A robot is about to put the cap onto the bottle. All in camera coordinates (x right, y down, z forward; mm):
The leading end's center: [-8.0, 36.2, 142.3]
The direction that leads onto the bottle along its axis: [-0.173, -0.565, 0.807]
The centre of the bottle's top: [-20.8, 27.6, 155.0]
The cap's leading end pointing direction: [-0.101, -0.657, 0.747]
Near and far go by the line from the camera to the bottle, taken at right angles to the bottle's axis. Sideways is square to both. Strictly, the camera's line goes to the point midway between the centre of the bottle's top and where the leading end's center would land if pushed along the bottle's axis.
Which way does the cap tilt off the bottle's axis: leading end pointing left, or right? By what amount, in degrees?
Right, 4 deg

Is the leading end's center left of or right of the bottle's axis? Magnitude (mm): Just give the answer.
Right, 10.0 mm

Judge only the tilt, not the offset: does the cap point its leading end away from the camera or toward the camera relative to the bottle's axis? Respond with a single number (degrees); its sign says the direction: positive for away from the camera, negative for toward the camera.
-6
